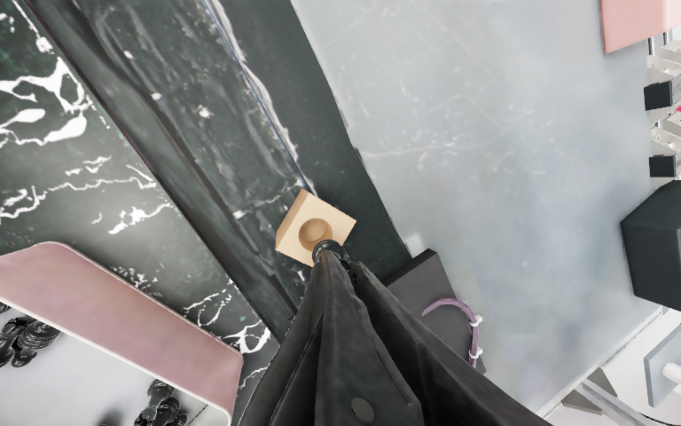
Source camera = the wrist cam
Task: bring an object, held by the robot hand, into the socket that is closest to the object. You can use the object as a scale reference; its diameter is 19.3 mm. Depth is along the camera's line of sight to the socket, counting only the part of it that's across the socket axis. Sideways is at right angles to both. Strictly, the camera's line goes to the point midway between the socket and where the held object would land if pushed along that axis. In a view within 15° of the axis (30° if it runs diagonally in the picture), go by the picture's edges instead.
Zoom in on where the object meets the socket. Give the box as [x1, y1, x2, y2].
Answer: [280, 170, 380, 270]
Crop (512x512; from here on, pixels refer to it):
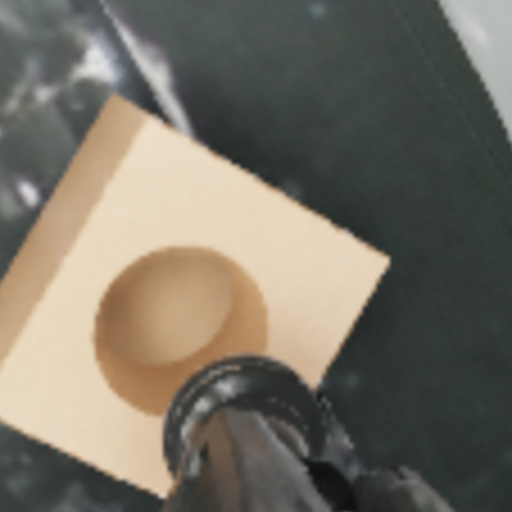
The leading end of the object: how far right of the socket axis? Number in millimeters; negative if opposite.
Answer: 0.1
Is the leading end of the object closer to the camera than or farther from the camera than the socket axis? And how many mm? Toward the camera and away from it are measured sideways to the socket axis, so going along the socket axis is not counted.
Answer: farther, 8.4 mm
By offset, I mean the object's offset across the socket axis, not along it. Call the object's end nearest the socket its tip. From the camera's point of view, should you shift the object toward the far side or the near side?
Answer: The near side
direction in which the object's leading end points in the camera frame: [-0.27, -0.17, 0.95]
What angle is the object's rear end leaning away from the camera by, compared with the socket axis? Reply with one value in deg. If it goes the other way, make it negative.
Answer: 1
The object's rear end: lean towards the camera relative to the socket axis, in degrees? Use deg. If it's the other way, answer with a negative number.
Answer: -1
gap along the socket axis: 17.7 mm
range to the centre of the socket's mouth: 15.0 cm
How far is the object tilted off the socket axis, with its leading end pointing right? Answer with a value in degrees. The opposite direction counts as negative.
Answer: 0
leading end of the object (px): [240, 430]
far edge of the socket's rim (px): [225, 405]
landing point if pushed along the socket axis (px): [213, 384]
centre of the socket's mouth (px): [182, 333]
